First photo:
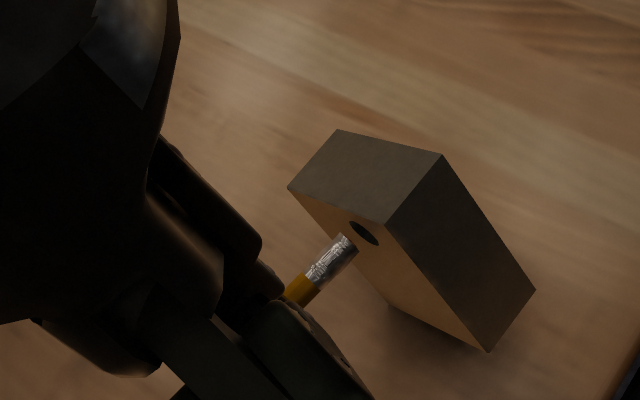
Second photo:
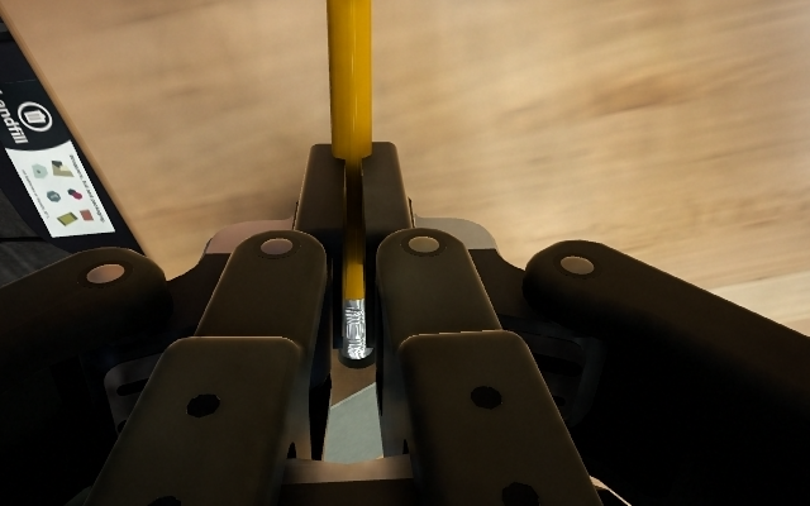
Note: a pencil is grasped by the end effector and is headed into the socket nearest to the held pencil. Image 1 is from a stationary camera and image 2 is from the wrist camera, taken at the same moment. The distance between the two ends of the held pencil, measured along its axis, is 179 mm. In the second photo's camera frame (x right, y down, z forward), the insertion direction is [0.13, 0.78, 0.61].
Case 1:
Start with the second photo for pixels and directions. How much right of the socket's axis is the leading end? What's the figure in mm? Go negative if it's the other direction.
-0.9
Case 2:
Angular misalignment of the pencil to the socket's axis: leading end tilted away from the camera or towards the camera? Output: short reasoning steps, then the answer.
If it were straight, the pencil would be seen about 44° from end-on
It's seen about 51° from end-on
Its back end leans 51 - 44 = 7° away from the camera, so its leading end points towards the camera
=> towards
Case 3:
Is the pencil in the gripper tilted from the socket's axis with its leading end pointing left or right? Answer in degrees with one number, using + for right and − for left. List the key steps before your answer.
Leading end at (355, 349)
50 mm back along its center line: (351, 128)
If it were straight, that would be at (300, 147)
The difference has a component of 54.8 px right
At about 5.78 px/mm, that's 54.8 / 5.78 = 9.5 mm
Its back end leans asin(9.5 / 50) = 11° that way, so its leading end points left
=> -11
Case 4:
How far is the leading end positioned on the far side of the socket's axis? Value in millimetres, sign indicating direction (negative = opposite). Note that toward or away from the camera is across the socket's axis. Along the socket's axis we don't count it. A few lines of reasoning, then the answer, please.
The second photo: leading end at (355, 349), socket at (360, 351)
The first photo: leading end at (351, 240), socket at (363, 233)
Let g be the gap along the axis, d the offset away from the second photo's camera, and s the offset to the right in the second photo
s ≈ -0.9 mm
In the second photo it looks 0.7 mm out along the axis: 0.69 g + 0.72 d = 0.7
In the first photo it looks 3.8 mm out along the axis: 0.97 g + 0.2 d + 0.14 s = 3.8
Solving: g = 4.8 mm, d = -3.6 mm
=> -3.6
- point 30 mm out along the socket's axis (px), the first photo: (296, 315)
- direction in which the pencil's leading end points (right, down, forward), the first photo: [0.70, -0.71, 0.03]
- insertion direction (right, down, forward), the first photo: [0.63, -0.74, 0.24]
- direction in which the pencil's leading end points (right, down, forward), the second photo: [-0.03, 0.87, 0.49]
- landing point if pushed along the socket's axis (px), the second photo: (359, 363)
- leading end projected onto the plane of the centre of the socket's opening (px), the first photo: (361, 227)
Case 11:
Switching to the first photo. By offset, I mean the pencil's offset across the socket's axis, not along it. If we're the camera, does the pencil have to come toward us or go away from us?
away from us
